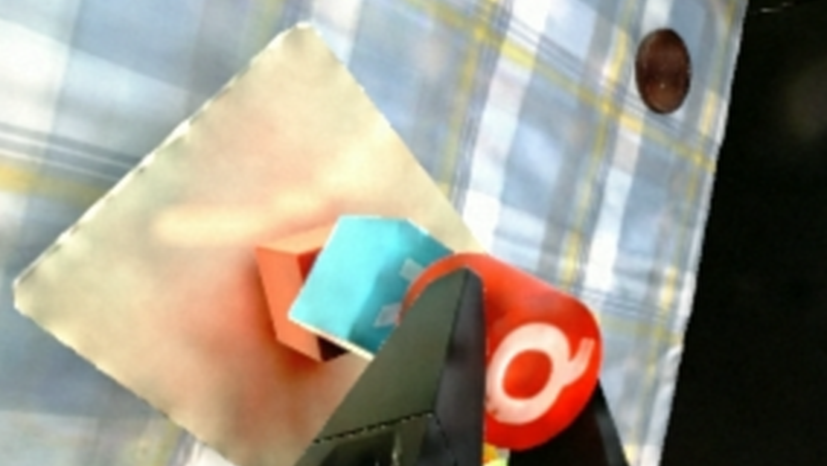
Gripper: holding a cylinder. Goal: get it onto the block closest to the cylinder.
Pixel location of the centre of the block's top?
[424, 307]
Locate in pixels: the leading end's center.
[459, 319]
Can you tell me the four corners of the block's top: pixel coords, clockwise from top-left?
[406, 215], [493, 278], [441, 391], [343, 340]
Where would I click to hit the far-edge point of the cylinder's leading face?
[511, 334]
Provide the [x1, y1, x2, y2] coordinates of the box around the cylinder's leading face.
[394, 251, 518, 384]
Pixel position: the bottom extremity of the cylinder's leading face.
[434, 383]
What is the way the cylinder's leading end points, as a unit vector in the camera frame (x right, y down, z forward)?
[-0.46, -0.30, 0.84]
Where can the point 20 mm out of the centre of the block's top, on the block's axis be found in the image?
[482, 321]
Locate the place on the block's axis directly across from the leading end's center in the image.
[446, 312]
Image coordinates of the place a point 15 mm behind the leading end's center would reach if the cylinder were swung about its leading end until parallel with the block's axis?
[506, 331]
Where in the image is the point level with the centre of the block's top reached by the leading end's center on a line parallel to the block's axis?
[437, 313]
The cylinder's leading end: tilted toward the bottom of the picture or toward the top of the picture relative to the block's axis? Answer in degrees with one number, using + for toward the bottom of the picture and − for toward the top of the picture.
-12
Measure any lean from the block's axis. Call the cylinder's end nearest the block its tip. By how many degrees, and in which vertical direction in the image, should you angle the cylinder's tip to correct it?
12° down
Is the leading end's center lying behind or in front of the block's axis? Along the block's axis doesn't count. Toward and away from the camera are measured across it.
Behind
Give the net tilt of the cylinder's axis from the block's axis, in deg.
13
